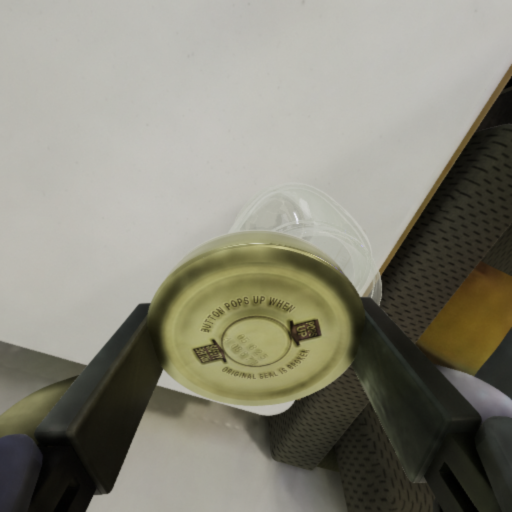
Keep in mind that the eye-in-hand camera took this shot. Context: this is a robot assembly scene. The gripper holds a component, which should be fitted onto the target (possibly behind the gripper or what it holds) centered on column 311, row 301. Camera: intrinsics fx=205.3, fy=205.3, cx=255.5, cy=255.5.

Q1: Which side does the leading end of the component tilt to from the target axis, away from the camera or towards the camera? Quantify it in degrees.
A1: 7 degrees towards
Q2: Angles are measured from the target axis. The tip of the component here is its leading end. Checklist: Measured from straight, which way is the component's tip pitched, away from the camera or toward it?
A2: The tip is pitched 7° toward the camera.
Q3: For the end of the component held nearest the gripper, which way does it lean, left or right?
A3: left
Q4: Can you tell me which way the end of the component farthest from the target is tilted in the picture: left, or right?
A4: Left
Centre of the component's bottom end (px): (256, 318)
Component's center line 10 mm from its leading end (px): (256, 342)
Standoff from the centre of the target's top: 10 mm
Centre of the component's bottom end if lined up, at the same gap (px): (319, 316)
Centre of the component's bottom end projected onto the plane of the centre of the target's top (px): (255, 303)
